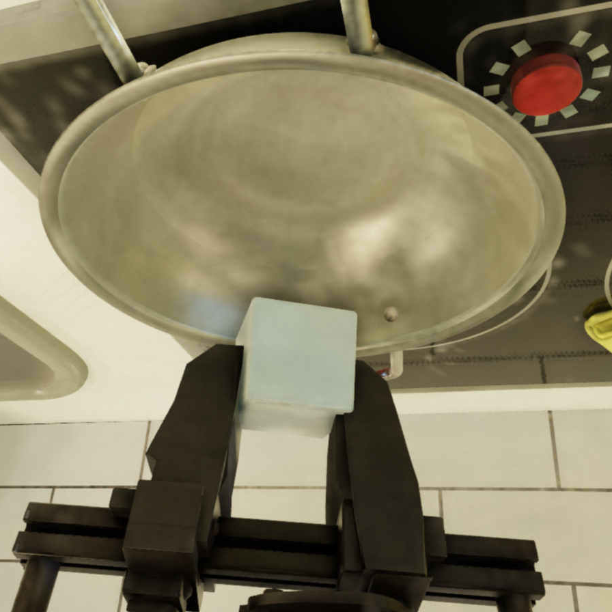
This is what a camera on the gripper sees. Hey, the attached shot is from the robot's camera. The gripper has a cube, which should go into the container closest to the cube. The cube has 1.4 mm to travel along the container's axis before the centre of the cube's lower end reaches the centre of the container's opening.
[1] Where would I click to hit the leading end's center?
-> (294, 325)
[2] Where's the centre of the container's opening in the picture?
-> (296, 257)
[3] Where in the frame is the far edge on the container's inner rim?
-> (291, 351)
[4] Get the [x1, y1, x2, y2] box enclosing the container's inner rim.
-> [60, 72, 545, 352]
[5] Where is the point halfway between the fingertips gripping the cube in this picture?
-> (289, 374)
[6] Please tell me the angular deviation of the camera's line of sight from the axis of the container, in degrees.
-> 57.2
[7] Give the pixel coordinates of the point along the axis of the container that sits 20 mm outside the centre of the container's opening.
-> (291, 348)
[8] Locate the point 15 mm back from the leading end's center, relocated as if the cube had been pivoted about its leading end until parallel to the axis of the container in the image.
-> (290, 384)
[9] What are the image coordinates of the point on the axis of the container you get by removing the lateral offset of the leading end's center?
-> (296, 263)
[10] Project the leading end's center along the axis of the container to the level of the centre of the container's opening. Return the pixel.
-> (294, 319)
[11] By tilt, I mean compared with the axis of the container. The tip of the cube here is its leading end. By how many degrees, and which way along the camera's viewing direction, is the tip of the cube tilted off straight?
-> 1.9° toward the camera
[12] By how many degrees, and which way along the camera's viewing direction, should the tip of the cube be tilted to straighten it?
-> 1.9° away from the camera
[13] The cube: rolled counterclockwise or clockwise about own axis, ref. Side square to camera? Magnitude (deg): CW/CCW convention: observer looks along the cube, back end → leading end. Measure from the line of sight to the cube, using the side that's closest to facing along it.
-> 11.8 degrees clockwise
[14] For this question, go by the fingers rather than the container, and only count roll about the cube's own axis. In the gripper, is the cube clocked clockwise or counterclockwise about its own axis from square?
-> clockwise
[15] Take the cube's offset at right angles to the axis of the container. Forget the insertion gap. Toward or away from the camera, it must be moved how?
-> Toward the camera
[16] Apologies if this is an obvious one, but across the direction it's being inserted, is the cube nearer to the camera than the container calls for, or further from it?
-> further
